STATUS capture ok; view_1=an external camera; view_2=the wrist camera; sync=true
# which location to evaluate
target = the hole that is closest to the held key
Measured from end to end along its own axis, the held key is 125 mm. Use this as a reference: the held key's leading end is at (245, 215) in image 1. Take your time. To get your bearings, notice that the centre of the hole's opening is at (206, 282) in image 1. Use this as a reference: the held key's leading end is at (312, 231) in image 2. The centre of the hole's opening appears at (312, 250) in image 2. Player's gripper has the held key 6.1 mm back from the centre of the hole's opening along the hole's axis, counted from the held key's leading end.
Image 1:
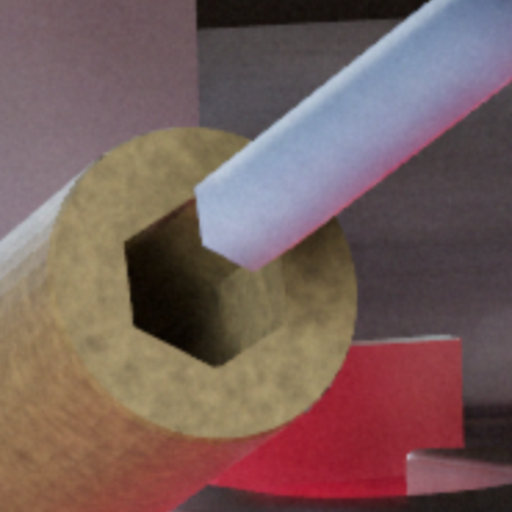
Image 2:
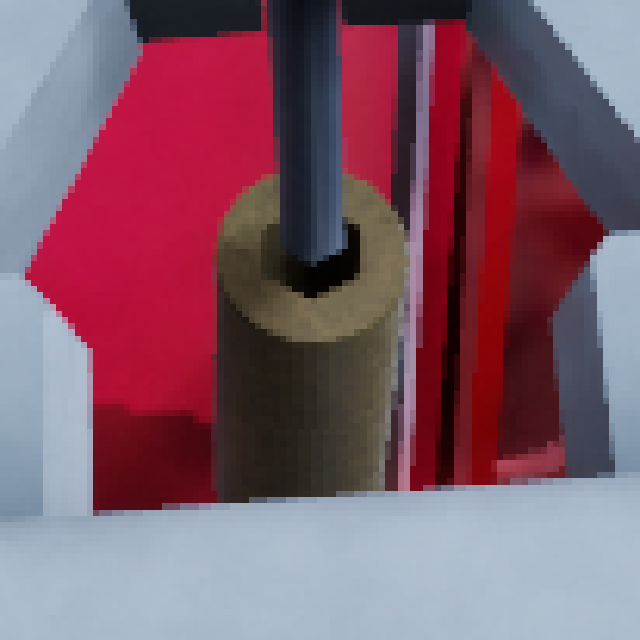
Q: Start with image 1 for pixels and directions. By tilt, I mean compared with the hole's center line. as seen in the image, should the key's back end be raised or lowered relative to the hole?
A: it should be lowered.
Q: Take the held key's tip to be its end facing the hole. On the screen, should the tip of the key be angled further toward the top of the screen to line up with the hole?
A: Yes
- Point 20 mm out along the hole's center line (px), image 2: (320, 117)
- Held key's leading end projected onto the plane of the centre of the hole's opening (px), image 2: (310, 270)
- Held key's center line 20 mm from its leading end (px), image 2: (304, 98)
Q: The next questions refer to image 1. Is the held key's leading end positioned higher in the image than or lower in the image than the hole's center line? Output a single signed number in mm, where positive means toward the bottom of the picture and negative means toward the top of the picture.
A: -2
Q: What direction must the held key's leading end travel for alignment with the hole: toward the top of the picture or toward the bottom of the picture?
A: Down
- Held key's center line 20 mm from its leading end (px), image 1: (405, 93)
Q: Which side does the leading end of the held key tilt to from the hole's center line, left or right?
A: Left
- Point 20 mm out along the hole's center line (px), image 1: (341, 175)
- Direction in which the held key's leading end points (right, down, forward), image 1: [-0.36, 0.28, 0.89]
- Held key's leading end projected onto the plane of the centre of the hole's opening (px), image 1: (205, 247)
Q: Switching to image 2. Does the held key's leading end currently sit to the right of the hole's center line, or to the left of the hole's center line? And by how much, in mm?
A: 0 mm
